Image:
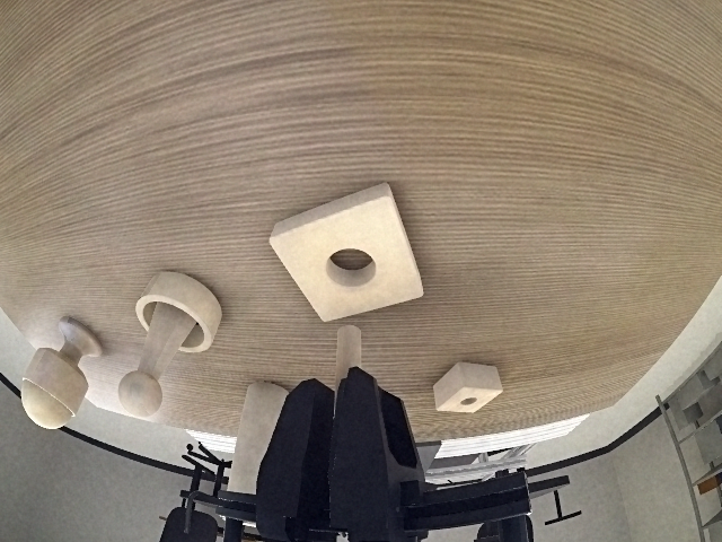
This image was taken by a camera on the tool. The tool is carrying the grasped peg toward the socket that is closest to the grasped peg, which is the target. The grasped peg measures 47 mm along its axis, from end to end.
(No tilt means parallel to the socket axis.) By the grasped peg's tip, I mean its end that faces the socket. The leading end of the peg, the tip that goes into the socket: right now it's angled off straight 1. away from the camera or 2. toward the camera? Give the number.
2
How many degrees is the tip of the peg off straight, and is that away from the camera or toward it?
4°, toward the camera
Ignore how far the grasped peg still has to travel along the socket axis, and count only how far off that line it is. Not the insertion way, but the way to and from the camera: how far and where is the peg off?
23.8 mm too far from the camera
